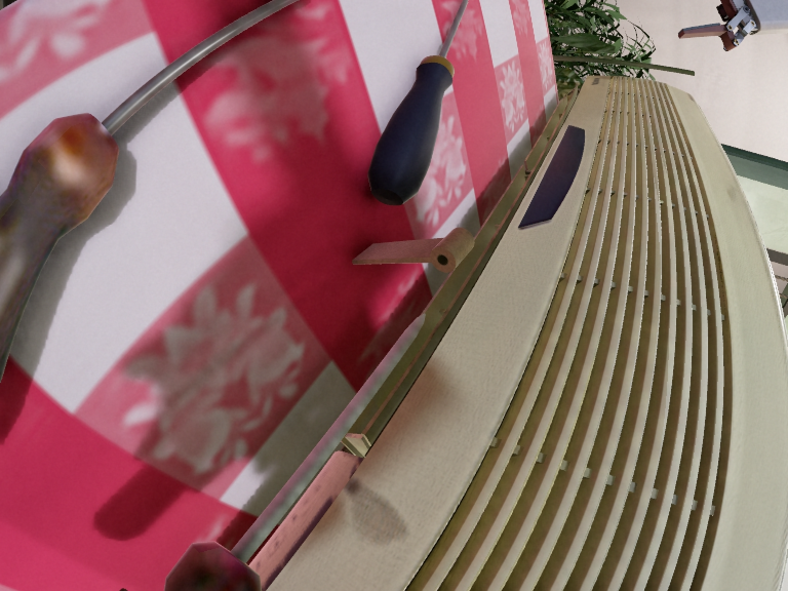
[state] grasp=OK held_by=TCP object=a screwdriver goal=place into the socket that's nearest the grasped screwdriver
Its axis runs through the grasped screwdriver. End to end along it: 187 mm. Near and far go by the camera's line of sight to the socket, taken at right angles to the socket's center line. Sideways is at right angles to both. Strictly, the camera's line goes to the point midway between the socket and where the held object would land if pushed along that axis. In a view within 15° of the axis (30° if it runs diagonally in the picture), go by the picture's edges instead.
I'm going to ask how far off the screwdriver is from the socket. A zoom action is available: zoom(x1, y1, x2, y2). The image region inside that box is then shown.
zoom(370, 250, 510, 390)
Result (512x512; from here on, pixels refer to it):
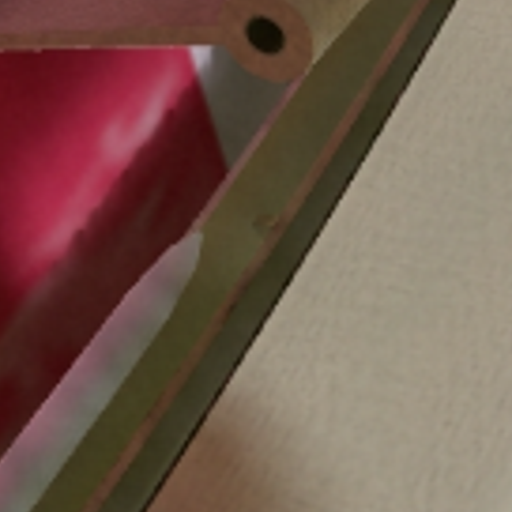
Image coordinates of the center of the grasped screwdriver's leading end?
(199, 234)
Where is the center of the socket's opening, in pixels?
(265, 35)
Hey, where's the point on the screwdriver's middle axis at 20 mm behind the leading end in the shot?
(110, 356)
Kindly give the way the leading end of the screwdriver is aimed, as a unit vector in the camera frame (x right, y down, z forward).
[0.47, -0.53, 0.70]
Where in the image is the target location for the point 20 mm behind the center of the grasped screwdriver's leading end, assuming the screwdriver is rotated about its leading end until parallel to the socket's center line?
(92, 358)
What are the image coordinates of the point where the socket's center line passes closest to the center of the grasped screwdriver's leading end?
(137, 169)
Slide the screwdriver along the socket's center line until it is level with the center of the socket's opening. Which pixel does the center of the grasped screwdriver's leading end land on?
(319, 92)
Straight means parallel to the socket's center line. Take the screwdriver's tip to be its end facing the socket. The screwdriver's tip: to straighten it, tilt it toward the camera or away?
Toward, by 6°.
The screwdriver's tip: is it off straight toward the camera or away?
Away, by 6°.
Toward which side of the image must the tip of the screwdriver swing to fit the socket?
Right
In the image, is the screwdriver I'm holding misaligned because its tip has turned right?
No
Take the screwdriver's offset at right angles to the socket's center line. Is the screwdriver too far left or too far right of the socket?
right
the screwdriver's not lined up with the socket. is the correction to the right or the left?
to the left
